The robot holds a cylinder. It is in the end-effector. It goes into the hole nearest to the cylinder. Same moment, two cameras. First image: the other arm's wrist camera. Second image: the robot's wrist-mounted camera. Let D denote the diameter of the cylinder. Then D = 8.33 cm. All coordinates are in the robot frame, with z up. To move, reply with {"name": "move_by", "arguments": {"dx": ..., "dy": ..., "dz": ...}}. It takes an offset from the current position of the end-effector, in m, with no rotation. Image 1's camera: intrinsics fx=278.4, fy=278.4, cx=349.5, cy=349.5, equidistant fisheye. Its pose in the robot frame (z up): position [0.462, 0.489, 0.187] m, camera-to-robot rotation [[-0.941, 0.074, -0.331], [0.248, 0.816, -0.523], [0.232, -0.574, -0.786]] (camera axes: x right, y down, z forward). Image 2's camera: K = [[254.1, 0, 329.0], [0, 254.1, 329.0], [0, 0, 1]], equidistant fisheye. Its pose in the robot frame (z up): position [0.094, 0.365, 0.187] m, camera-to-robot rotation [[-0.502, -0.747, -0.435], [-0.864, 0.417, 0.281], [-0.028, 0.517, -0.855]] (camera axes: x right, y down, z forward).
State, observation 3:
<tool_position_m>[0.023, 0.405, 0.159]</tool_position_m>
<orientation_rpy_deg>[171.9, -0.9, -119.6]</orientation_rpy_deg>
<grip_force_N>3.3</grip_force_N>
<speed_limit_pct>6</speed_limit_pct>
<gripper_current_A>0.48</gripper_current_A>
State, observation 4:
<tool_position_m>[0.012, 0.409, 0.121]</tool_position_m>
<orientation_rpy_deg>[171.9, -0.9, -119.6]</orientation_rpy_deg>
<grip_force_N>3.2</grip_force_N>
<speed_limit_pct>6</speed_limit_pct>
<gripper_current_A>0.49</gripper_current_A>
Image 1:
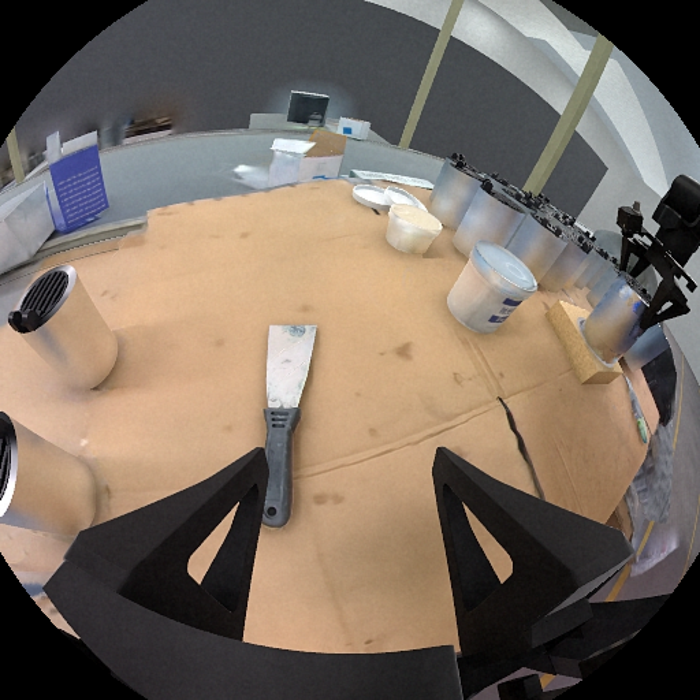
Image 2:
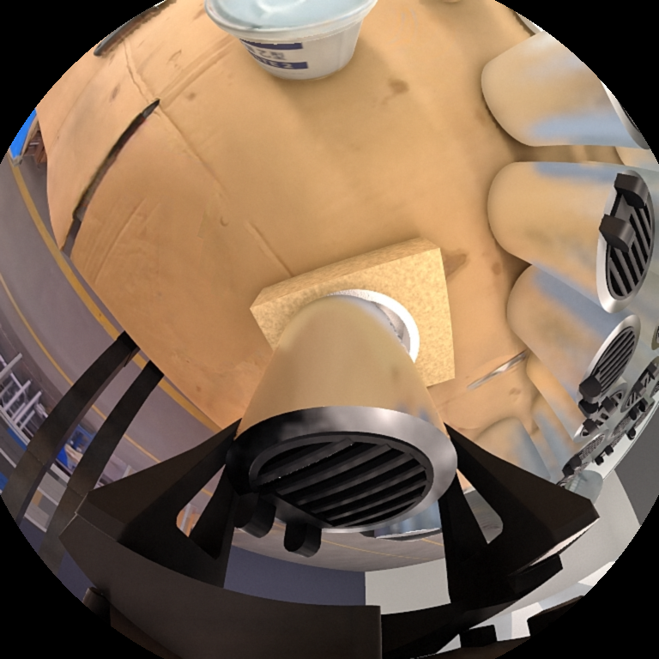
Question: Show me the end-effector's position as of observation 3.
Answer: [0.023, 0.405, 0.159]
